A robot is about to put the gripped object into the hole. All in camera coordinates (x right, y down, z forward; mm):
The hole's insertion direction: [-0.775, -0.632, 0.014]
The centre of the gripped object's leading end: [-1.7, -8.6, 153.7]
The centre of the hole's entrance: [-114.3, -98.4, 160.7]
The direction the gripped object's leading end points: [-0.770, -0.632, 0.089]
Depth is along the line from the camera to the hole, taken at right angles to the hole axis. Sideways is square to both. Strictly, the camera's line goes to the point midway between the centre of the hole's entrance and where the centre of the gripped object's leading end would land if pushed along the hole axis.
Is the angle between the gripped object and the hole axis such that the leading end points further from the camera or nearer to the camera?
further
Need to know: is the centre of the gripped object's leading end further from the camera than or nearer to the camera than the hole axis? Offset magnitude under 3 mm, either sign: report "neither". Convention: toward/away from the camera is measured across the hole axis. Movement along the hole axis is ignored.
nearer
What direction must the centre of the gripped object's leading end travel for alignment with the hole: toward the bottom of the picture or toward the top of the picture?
down
